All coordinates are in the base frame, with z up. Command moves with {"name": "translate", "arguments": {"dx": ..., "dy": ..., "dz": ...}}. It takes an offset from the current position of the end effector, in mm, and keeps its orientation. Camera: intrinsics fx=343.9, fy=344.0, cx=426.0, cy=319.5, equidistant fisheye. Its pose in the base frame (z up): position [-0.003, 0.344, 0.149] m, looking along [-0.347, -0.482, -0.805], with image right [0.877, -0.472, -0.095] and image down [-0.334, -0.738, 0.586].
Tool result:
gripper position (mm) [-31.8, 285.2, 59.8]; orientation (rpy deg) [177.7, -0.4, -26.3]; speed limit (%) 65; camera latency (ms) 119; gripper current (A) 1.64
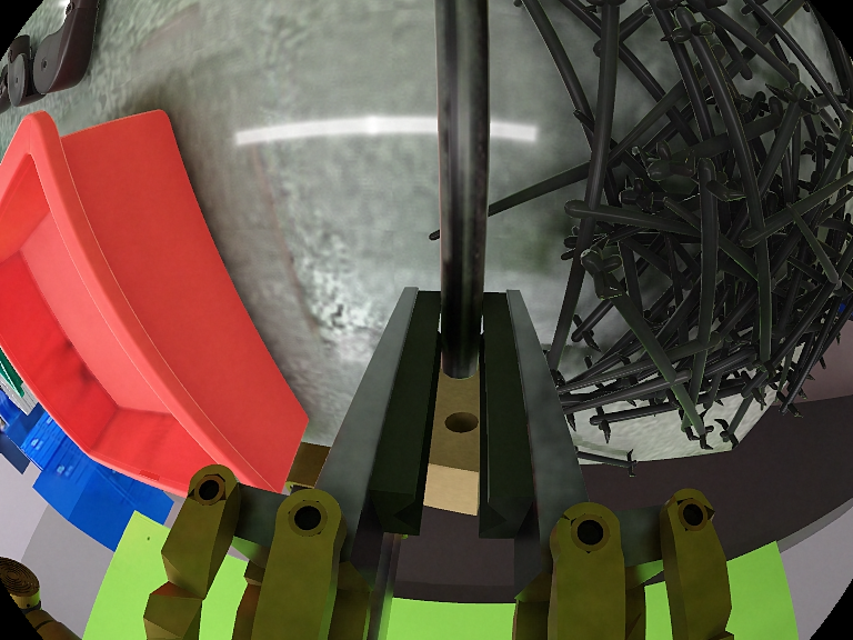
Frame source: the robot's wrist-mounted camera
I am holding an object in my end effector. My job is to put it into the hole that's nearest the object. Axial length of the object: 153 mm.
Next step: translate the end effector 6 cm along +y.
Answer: {"name": "translate", "arguments": {"dx": 0.0, "dy": 60.0, "dz": 0.0}}
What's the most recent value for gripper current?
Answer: 1.64 A
